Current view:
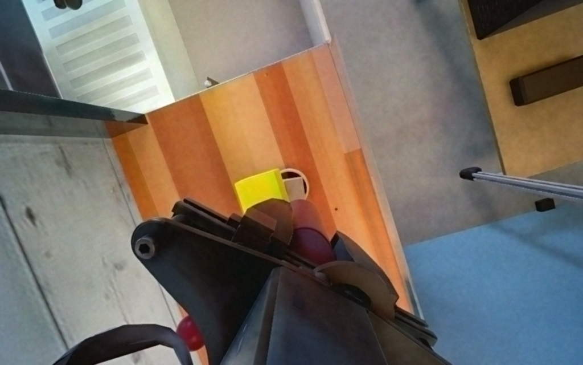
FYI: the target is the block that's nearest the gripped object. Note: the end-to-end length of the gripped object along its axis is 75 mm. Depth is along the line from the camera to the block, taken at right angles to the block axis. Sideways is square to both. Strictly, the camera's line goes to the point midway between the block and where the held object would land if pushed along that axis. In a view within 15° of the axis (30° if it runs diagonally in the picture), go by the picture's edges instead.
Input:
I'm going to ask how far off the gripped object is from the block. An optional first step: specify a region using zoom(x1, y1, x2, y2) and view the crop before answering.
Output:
zoom(200, 80, 430, 310)
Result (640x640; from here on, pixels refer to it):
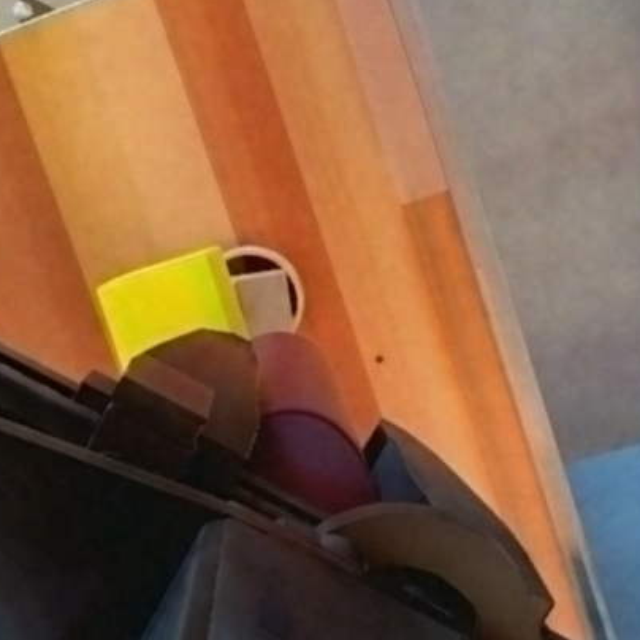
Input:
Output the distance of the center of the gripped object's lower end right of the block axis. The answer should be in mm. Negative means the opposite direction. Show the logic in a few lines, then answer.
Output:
Leading end at (279, 386), block at (187, 387)
Gap along the axis ≈ 2.9 mm
Pushed straight on, it lands at (279, 383)
Its miss has a component of 84.1 px right
Scale that way ≈ 4.13 px/mm
Offset = 84.1 / 4.13 = 20.4 mm
Final answer: +20.4
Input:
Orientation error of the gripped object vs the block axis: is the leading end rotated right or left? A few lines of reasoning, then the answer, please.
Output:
Leading end at (279, 386)
50 mm back along its center line: (283, 464)
If it were straight, that would be at (266, 463)
The difference has a component of 16.0 px right
At about 5.86 px/mm, that's 16.0 / 5.86 = 2.7 mm
Its back end leans asin(2.7 / 50) = 3° that way, so its leading end points left
Final answer: left
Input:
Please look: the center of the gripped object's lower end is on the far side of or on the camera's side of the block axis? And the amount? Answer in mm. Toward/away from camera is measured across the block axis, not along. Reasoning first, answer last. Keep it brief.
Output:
Leading end at (279, 386), block at (187, 387)
Gap along the axis ≈ 2.9 mm
Pushed straight on, it lands at (279, 383)
Its miss has a component of 38.2 px towards the camera
Scale that way ≈ 4.0 px/mm
Offset = 38.2 / 4.0 = 9.6 mm
Final answer: camera's side, 9.6 mm
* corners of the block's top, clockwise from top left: (93, 287), (206, 252), (280, 485), (169, 515)
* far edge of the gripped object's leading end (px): (258, 437)
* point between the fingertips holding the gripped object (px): (286, 437)
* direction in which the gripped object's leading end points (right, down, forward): [0.02, -0.13, 0.99]
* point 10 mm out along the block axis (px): (180, 398)
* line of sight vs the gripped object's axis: 15°
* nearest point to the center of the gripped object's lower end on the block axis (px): (185, 390)
